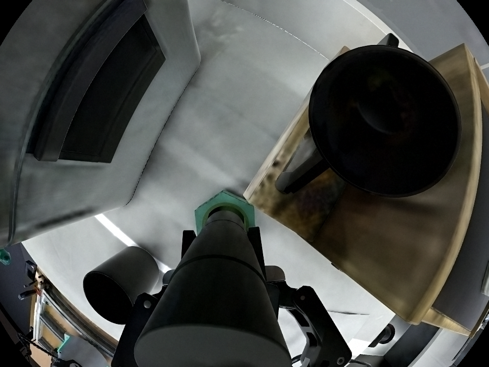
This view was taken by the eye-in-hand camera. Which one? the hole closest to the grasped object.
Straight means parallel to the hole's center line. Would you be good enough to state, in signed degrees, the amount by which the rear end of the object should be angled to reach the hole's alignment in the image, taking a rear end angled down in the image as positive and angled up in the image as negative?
+2°
